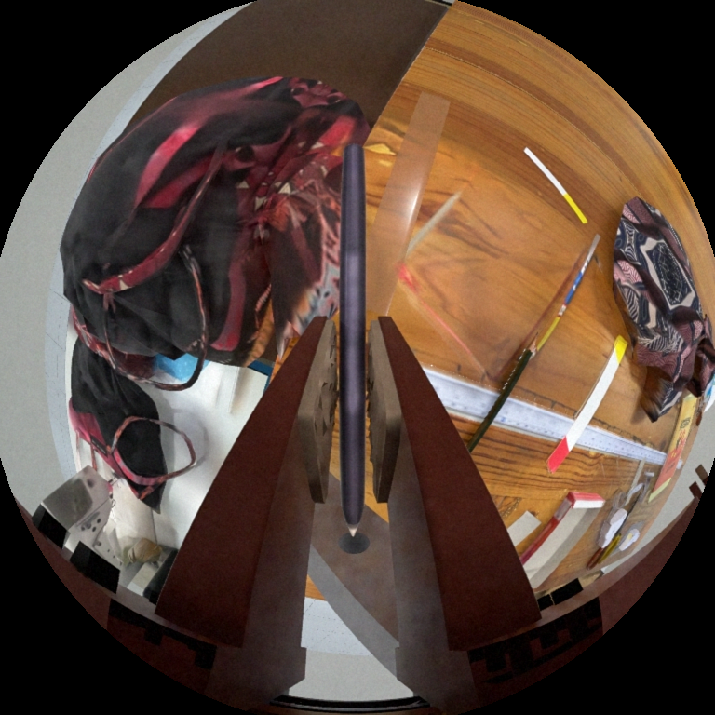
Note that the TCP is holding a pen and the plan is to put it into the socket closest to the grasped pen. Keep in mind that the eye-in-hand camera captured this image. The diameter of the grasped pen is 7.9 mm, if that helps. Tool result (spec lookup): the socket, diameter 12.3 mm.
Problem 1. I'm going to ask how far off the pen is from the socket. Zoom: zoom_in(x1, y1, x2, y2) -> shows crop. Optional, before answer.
zoom_in(290, 470, 420, 600)
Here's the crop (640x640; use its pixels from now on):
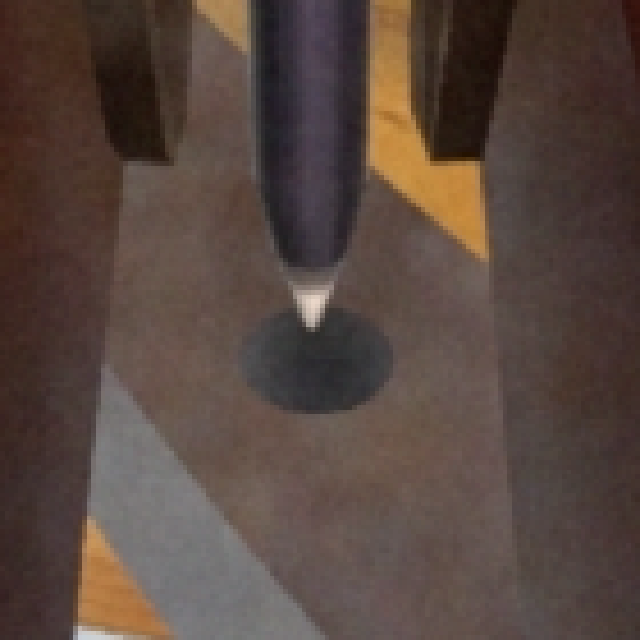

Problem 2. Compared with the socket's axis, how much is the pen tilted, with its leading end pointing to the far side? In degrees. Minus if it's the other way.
-0.6

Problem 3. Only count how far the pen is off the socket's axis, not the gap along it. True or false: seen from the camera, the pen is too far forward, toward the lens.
True
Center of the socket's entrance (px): (316, 358)
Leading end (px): (311, 324)
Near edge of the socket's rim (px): (318, 415)
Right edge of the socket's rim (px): (394, 355)
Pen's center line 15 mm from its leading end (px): (310, 184)
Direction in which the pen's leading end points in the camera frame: [0.00, 0.99, 0.13]
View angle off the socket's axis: 40.1°
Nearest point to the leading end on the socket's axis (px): (315, 298)
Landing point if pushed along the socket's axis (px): (313, 383)
